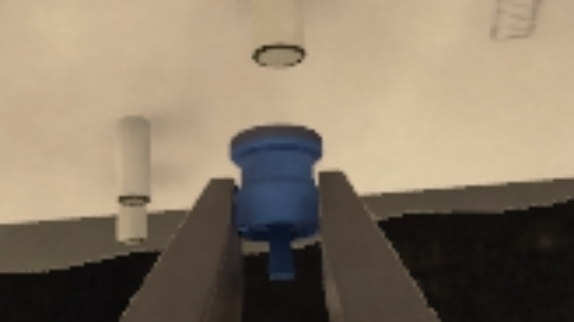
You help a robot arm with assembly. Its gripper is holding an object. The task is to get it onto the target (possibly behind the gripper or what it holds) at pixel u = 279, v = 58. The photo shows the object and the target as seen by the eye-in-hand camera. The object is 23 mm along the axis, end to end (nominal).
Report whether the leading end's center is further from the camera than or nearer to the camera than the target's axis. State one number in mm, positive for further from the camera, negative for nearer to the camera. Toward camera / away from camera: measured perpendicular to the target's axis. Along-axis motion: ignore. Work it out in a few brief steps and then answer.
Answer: Leading end at (275, 138), target at (279, 58)
Gap along the axis ≈ 12.2 mm
Pushed straight on, it lands at (272, 67)
Its miss has a component of 9.2 px further from the camera
Scale that way ≈ 2.56 px/mm
Offset = 9.2 / 2.56 = 3.6 mm
So: 3.6
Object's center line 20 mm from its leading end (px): (280, 261)
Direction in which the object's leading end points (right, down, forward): [-0.05, -0.95, 0.31]
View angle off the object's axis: 70°
